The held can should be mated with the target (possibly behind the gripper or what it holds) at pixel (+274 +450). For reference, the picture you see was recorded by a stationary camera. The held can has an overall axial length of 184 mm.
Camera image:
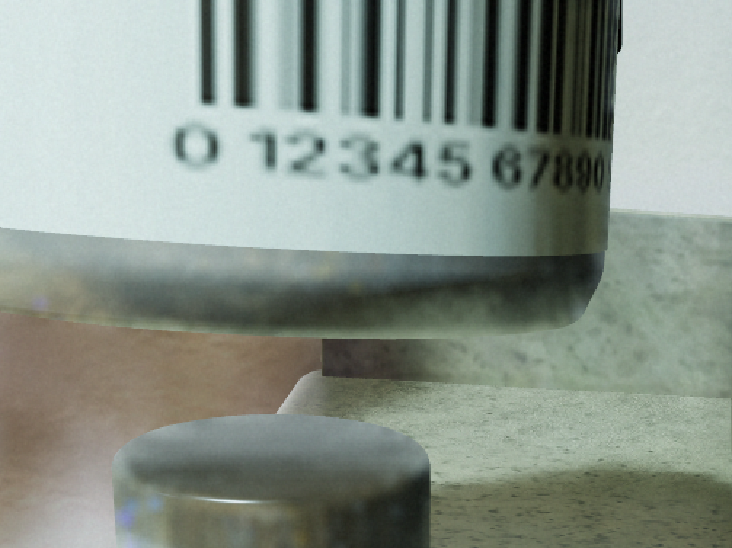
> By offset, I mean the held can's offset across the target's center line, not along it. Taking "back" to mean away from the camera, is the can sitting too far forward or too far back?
too far forward
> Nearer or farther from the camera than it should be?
nearer
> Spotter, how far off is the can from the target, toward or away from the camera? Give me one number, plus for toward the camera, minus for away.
+3 mm
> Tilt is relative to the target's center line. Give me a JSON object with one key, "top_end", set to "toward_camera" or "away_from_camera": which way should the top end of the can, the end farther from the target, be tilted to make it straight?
{"top_end": "toward_camera"}
